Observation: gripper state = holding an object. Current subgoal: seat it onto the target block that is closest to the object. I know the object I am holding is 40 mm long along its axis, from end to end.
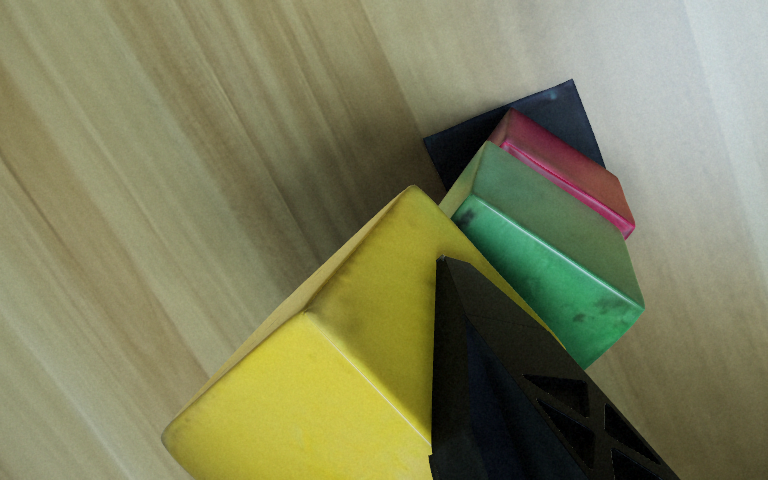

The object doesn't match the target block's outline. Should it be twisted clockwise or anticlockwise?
anticlockwise

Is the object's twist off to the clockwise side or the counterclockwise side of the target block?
clockwise

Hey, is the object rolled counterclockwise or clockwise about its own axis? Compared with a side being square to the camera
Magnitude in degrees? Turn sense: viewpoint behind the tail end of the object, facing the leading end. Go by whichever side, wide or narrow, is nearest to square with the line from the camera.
clockwise, 21°

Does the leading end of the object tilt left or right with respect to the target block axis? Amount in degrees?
right, 6°

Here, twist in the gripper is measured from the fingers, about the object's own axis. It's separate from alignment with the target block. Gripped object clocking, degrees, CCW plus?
-2°

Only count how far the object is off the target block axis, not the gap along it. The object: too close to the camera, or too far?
Too close

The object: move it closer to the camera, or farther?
Farther

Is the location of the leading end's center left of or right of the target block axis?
left

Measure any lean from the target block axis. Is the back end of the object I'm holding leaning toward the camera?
No.

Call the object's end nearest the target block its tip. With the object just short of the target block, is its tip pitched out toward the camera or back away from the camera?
Out toward the camera
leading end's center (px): (418, 319)
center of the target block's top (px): (496, 323)
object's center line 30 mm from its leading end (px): (354, 437)
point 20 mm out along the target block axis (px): (488, 388)
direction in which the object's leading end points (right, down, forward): [0.35, -0.42, 0.84]
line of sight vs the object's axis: 38°
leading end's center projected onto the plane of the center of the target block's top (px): (428, 293)
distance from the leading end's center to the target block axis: 15 mm
